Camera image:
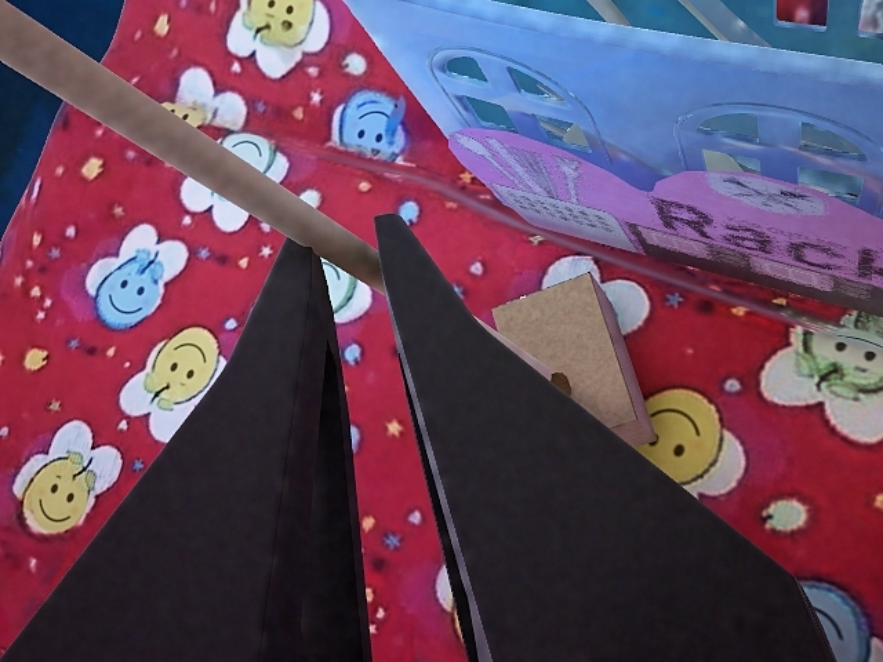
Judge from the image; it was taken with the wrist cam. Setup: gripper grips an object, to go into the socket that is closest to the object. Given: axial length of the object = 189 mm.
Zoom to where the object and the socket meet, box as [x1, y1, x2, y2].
[490, 340, 630, 480]
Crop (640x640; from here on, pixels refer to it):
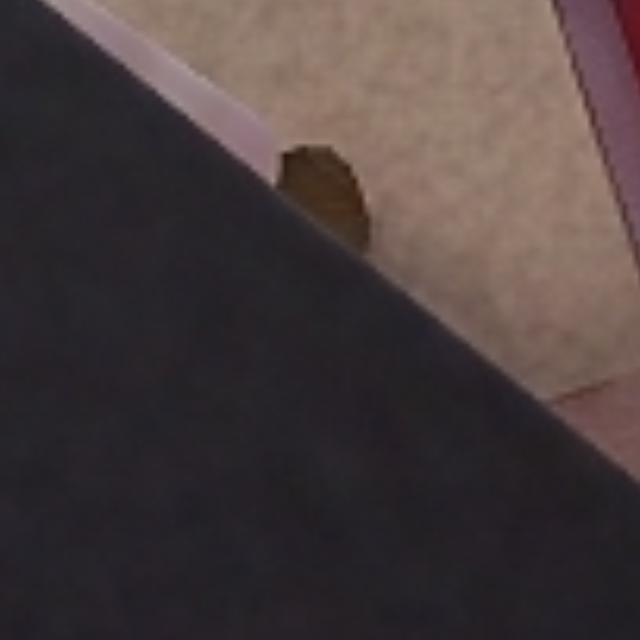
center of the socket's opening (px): [295, 222]
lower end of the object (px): [234, 163]
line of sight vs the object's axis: 17 degrees
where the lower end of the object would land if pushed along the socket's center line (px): [355, 268]
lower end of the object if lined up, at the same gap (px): [170, 113]
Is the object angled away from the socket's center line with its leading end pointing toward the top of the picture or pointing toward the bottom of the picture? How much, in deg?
Hard to tell from this view: somewhere between 13 degrees up and 37 degrees down. I'd look again from closer, or from another side.
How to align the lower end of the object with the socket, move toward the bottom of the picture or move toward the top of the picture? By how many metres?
0.003 m up
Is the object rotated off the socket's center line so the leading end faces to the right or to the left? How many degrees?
Hard to tell from this view: somewhere between 21 degrees left and 28 degrees right. I'd look again from closer, or from another side.
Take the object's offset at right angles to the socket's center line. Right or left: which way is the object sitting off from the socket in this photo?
right
